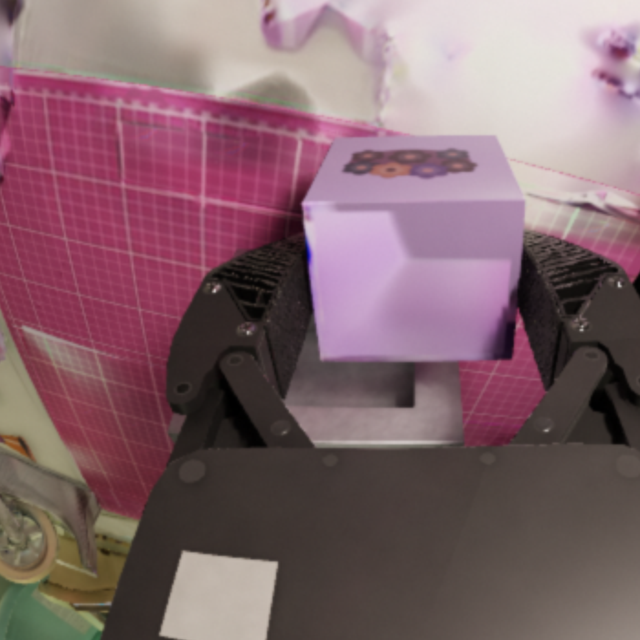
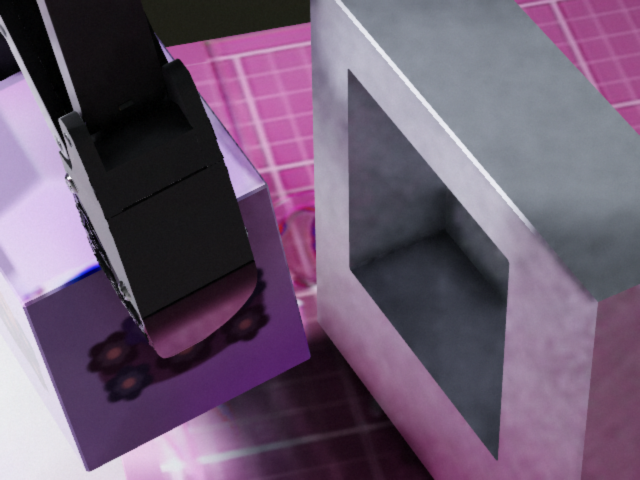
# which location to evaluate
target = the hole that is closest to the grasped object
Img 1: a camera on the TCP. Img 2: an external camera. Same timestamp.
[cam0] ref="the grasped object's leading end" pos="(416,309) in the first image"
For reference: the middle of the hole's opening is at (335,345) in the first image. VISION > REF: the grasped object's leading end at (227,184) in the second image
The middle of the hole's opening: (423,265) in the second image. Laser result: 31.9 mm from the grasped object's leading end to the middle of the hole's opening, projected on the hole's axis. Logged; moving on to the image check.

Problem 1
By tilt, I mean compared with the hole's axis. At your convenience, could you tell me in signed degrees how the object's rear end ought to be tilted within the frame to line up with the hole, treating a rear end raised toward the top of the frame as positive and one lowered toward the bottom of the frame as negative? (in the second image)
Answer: +6°
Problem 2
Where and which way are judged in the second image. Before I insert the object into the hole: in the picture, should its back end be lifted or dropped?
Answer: Lifted
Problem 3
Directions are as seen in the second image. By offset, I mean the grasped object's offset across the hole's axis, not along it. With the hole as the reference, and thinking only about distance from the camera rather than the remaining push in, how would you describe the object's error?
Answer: Further from the camera than the target
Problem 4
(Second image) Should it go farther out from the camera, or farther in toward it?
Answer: Farther in toward the camera, 17.0 mm.
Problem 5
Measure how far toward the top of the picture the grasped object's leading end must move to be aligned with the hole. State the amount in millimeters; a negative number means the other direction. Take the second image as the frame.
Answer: -34.9
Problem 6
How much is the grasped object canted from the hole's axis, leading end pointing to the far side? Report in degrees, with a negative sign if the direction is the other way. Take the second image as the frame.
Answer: -6
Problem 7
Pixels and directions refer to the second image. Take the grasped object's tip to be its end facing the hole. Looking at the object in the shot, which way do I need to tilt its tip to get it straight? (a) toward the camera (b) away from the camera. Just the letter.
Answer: b
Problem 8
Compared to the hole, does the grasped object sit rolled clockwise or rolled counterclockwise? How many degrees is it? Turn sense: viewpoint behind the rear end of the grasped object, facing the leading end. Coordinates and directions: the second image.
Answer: 0°
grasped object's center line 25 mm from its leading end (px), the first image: (414,254)
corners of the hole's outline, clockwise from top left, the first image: (274,293), (414,293), (414,407), (243,404)
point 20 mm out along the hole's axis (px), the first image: (329,313)
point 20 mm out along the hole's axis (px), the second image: (348,296)
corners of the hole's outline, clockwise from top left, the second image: (347,66), (509,261), (497,462), (349,268)
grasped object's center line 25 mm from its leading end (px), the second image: (134,232)
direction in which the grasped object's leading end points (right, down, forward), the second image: [0.86, -0.46, 0.21]
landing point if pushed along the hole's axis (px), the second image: (345,138)
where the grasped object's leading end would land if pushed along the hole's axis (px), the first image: (418,361)
